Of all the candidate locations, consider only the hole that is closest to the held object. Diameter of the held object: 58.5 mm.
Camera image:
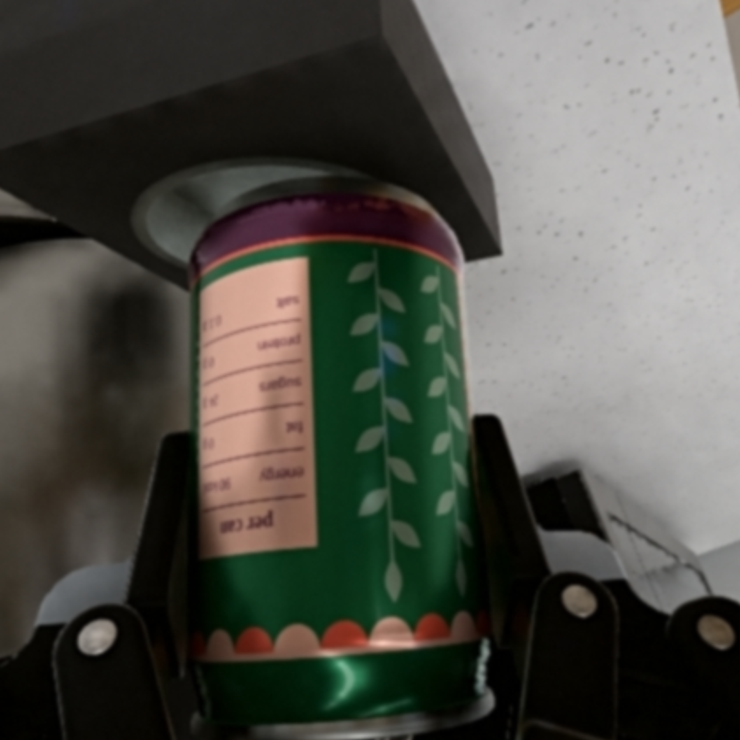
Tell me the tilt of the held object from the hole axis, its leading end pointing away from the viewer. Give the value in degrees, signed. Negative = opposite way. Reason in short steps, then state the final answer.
If it were straight, the held object would be seen about 64° from end-on
It's seen about 62° from end-on
Its tail end leans 64 - 62 = 2° toward the viewer, so its leading end points away from the viewer
=> 2
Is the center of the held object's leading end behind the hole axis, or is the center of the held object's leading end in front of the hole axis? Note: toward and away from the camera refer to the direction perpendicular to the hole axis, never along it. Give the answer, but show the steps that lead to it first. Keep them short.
Leading end at (326, 238), hole at (275, 231)
Gap along the axis ≈ 11.0 mm
Pushed straight in, it lands at (325, 194)
Its miss has a component of 36.5 px toward the viewer
Scale that way ≈ 1.97 px/mm
Offset = 36.5 / 1.97 = 18.5 mm
=> in front
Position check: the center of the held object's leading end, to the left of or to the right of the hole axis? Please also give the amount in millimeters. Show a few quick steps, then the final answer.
Leading end at (326, 238), hole at (275, 231)
Gap along the axis ≈ 11.0 mm
Pushed straight in, it lands at (325, 194)
Its miss has a component of 49.8 px to the right
Scale that way ≈ 4.24 px/mm
Offset = 49.8 / 4.24 = 11.7 mm
=> 11.7 mm right
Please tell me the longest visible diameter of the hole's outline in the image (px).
251
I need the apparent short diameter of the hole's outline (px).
113
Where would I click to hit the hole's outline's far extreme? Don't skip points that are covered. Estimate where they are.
(279, 278)
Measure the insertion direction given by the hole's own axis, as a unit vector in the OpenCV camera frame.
[-0.06, -0.93, 0.37]
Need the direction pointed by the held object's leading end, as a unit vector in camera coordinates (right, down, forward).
[-0.07, -0.91, 0.40]
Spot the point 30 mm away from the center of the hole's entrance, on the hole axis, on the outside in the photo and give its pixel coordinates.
(276, 346)
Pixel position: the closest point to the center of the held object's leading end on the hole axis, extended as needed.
(275, 271)
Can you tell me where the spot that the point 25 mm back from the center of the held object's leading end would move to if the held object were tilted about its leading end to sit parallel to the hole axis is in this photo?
(329, 346)
